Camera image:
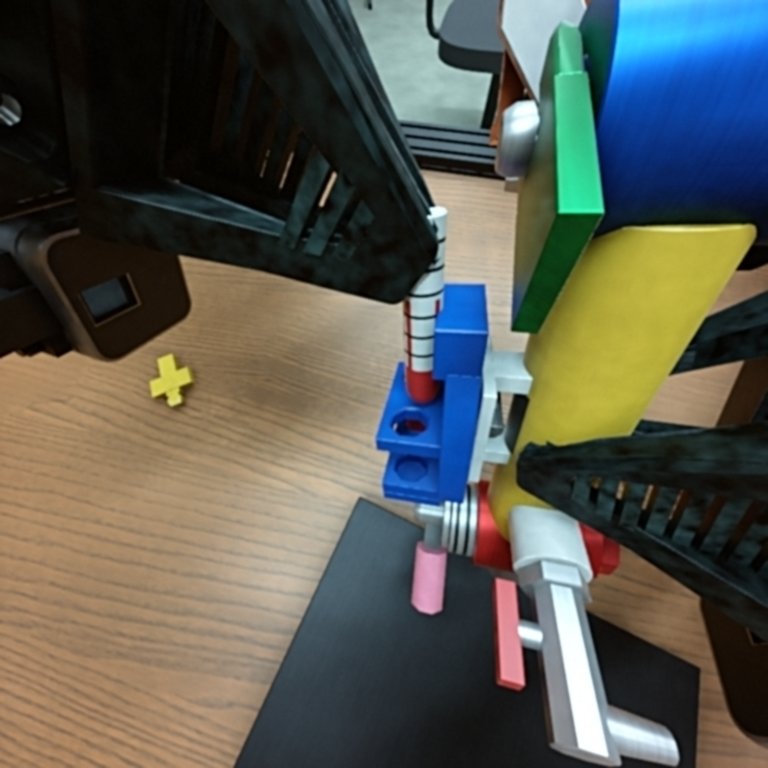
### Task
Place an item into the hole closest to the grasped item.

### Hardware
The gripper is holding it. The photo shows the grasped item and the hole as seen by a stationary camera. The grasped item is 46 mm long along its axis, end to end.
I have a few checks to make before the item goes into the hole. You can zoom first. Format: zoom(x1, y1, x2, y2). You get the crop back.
zoom(330, 290, 550, 510)
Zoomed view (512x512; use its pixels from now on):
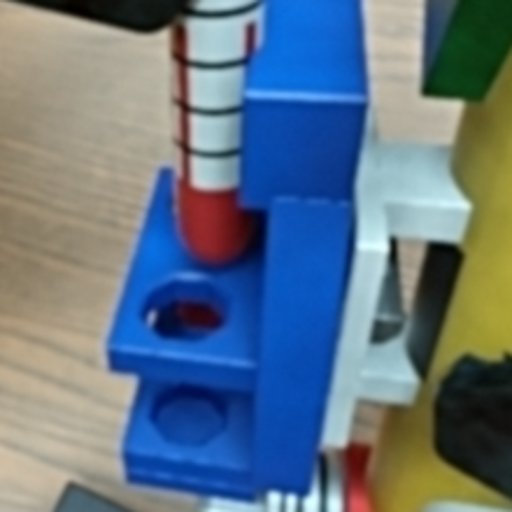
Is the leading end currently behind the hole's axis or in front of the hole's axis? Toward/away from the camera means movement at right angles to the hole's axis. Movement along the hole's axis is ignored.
Behind
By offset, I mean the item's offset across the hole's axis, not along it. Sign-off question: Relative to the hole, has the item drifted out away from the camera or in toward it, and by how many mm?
Out away from the camera, 6.7 mm
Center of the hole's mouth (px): [184, 305]
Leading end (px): [215, 245]
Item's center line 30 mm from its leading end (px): [215, 9]
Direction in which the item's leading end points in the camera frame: [0.08, 0.77, 0.63]
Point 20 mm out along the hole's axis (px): [181, 167]
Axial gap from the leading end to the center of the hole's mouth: 3.6 mm
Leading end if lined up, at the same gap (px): [184, 284]
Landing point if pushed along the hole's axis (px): [214, 266]
